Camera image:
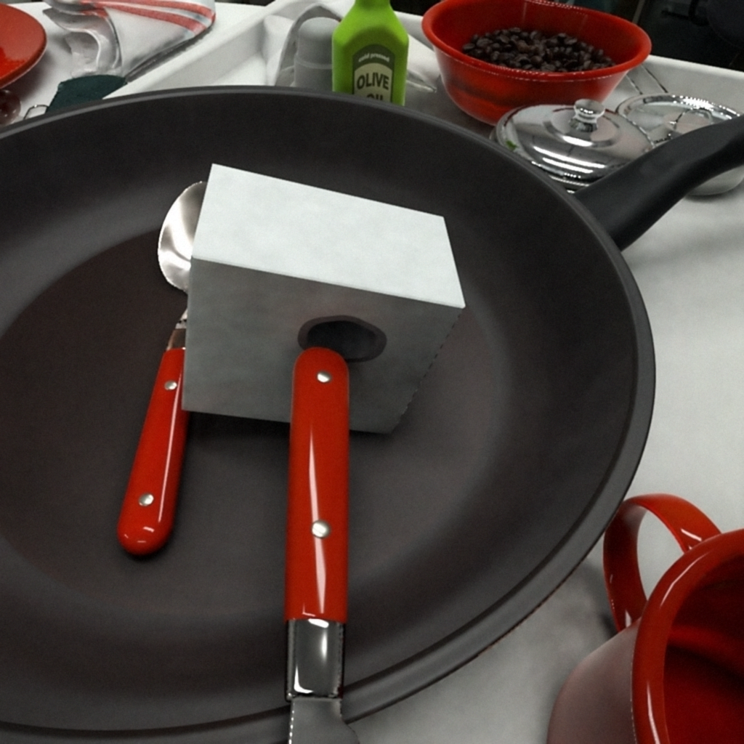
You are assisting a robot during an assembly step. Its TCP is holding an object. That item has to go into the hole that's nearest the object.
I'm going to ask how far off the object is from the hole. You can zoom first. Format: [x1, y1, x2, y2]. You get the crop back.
[220, 210, 480, 470]
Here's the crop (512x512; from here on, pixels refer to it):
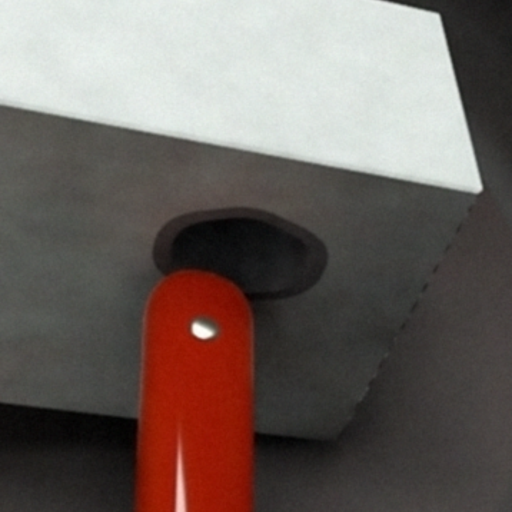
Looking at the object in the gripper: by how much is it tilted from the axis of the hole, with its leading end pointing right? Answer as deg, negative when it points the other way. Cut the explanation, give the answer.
0.7
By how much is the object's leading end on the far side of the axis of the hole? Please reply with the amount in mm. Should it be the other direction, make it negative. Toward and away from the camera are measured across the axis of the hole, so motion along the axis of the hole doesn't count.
5
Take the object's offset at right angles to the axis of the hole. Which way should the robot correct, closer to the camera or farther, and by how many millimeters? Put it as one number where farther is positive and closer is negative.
-5 mm
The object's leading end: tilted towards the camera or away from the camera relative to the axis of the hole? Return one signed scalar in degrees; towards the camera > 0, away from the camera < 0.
-4.6
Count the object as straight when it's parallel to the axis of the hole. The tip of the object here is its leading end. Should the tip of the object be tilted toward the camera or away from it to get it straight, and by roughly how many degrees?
Toward the camera, 4.6°
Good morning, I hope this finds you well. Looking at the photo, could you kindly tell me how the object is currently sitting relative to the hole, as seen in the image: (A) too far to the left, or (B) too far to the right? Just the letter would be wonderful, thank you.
A
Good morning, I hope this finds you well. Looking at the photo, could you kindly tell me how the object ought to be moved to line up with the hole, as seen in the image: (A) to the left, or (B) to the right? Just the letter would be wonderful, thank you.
B
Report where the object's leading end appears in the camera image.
(199, 279)
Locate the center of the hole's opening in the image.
(241, 257)
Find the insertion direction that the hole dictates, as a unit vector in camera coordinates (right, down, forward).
[-0.06, -0.76, 0.64]
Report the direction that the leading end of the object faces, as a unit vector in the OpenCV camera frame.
[-0.05, -0.71, 0.70]
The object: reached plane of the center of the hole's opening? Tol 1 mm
yes
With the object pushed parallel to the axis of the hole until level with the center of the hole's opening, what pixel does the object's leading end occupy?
(199, 277)
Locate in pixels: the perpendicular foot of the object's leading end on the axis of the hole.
(241, 259)
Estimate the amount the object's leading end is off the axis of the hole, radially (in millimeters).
8 mm
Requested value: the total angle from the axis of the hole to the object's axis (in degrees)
4.6°
